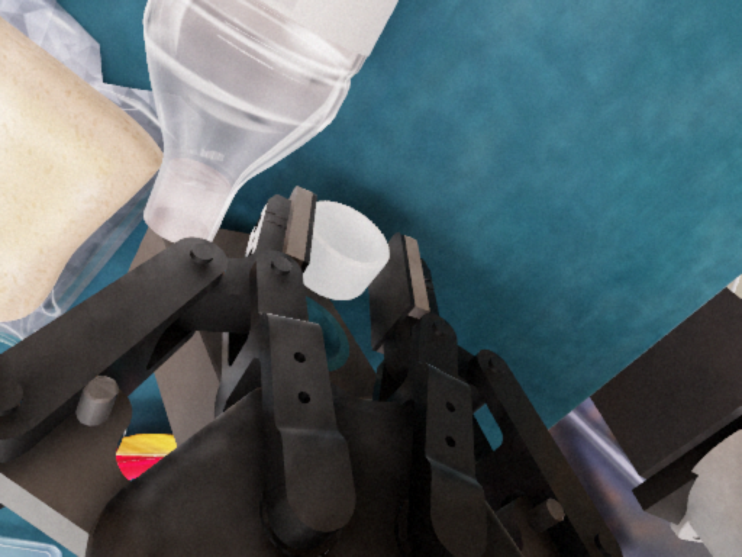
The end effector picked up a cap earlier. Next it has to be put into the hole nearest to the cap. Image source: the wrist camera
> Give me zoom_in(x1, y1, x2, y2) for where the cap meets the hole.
zoom_in(230, 200, 430, 400)
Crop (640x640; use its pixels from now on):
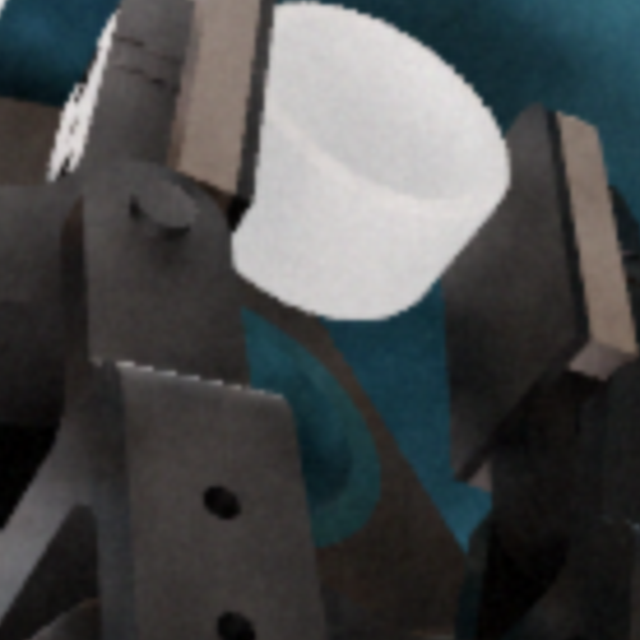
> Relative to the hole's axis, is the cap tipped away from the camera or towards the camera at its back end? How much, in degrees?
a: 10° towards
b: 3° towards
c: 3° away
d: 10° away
a
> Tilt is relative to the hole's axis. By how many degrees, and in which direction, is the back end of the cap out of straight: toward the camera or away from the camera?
10°, toward the camera
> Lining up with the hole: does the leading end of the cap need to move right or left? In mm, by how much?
4 mm right
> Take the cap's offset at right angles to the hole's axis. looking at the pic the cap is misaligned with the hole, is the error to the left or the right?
to the left
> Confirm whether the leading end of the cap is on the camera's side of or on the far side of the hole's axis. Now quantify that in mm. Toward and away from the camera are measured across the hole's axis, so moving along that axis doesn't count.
3 mm to the far side
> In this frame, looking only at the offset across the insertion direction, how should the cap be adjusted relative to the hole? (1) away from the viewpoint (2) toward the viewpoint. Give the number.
2
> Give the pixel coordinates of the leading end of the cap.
(304, 218)
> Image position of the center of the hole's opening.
(223, 404)
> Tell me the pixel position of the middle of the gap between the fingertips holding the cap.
(364, 143)
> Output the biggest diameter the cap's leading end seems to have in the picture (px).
280
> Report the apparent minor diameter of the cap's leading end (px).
165
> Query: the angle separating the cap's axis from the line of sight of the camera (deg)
54
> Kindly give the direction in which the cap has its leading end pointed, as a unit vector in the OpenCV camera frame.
[-0.50, 0.66, 0.56]
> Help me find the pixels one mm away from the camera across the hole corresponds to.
5.0
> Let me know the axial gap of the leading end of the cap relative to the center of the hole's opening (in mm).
24
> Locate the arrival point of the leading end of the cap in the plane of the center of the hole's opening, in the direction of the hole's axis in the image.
(200, 370)
